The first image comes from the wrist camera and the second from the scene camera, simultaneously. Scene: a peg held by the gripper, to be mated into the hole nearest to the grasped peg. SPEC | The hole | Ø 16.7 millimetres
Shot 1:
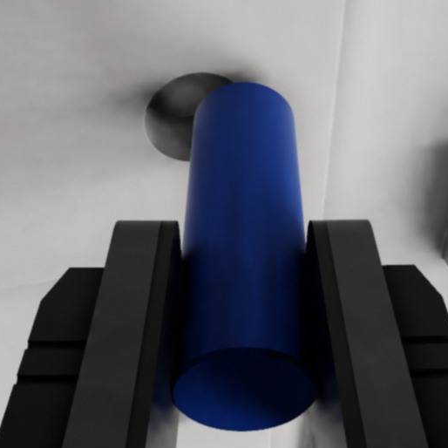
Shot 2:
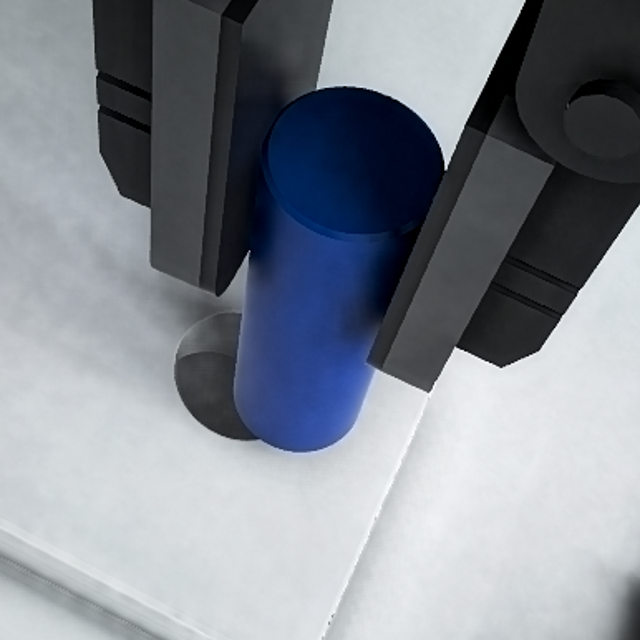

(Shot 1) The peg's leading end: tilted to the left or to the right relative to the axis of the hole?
right
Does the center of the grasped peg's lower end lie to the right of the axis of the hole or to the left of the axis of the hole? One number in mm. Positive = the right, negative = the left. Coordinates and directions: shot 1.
6.8
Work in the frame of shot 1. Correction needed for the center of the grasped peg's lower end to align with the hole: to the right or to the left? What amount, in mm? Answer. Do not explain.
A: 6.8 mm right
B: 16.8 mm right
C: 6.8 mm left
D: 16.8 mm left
C
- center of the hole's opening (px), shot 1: (197, 119)
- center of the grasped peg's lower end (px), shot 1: (244, 123)
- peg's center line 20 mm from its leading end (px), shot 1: (244, 208)
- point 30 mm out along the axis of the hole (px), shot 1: (239, 247)
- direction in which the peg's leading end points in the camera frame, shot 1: [-0.03, -0.67, 0.74]
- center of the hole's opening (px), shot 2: (241, 375)
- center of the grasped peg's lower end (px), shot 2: (298, 393)
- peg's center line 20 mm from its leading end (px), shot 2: (316, 318)
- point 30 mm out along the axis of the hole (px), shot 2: (321, 274)
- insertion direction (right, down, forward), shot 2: [-0.36, 0.29, 0.89]
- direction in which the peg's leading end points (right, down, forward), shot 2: [-0.15, 0.37, 0.92]
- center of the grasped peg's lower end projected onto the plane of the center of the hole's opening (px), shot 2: (290, 401)
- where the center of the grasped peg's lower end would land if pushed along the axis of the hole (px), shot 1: (240, 112)
